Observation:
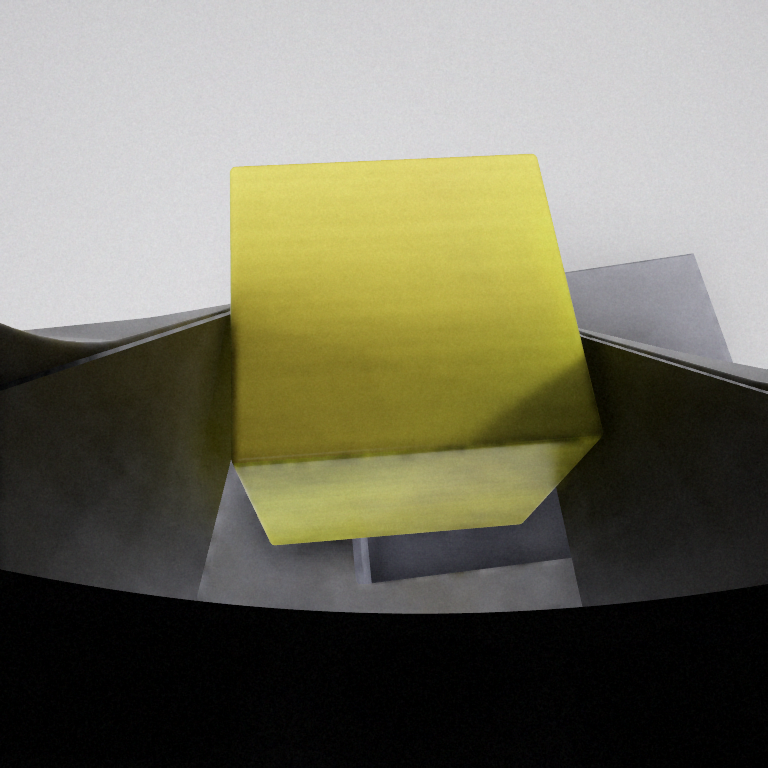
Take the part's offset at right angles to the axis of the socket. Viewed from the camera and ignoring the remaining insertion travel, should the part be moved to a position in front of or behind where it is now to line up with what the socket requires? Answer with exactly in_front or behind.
in_front
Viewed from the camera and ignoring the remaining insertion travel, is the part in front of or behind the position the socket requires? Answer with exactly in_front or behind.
behind
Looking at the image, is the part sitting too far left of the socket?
Yes
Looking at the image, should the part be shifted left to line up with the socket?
No
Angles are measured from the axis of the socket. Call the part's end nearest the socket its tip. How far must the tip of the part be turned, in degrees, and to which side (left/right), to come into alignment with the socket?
9 degrees, right
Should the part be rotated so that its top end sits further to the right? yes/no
no
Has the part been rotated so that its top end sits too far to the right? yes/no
yes
